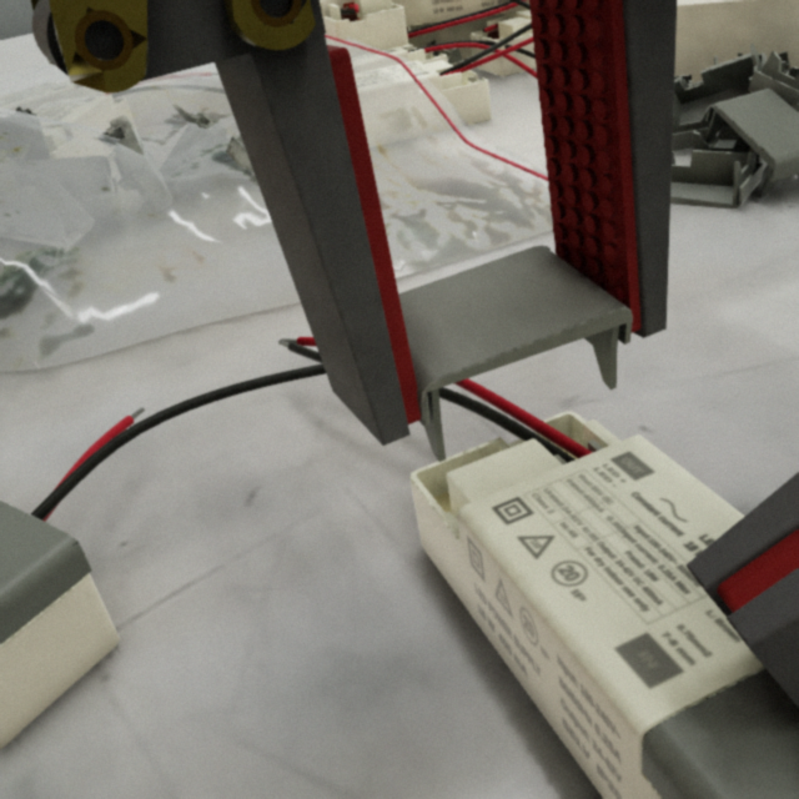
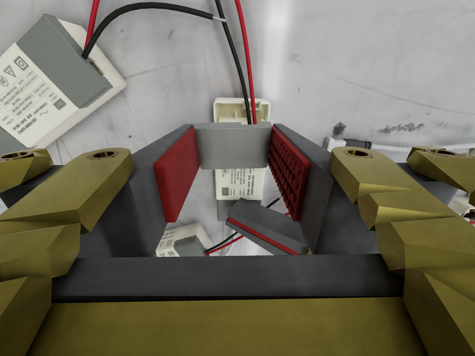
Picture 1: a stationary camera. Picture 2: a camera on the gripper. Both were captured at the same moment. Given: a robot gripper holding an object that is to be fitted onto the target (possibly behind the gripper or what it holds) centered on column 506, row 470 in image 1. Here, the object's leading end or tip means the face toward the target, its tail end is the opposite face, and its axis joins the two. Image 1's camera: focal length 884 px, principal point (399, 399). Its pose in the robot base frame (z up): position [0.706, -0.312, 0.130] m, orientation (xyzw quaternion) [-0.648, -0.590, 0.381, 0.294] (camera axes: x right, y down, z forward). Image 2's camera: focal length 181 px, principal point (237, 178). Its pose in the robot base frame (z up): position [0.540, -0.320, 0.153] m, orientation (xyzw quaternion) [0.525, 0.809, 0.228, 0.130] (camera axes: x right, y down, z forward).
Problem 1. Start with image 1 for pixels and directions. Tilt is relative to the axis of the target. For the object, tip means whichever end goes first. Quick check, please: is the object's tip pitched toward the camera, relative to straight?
No
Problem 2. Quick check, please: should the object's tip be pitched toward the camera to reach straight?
Yes
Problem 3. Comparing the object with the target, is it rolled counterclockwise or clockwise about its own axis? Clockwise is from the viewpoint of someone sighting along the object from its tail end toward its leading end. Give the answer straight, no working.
Counterclockwise
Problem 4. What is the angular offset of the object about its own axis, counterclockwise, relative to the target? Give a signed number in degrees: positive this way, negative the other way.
+2
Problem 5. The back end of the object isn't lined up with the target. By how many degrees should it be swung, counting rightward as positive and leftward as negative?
-4°
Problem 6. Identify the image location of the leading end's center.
(497, 389)
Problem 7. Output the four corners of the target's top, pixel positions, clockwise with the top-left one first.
(443, 472), (534, 436), (570, 469), (474, 509)
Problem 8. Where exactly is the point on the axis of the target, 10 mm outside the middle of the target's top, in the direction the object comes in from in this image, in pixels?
(501, 428)
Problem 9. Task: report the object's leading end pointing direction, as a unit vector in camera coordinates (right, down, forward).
[0.09, 0.77, 0.64]
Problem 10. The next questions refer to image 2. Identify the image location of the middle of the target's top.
(232, 130)
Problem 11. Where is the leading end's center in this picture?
(233, 138)
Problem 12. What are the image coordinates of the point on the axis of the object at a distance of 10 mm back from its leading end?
(233, 146)
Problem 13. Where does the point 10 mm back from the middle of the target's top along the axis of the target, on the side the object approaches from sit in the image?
(233, 135)
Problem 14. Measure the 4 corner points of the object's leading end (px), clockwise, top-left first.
(202, 121), (263, 120), (260, 153), (206, 154)
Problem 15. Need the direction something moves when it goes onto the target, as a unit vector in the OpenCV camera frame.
[-0.03, -0.51, 0.86]
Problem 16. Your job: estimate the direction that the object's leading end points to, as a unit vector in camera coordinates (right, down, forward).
[-0.03, -0.62, 0.79]
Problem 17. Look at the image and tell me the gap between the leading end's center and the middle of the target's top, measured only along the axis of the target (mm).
18.2
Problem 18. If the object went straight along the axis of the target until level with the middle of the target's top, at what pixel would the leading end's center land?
(233, 130)
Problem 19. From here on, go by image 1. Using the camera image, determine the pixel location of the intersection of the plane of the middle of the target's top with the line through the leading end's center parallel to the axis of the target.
(505, 469)
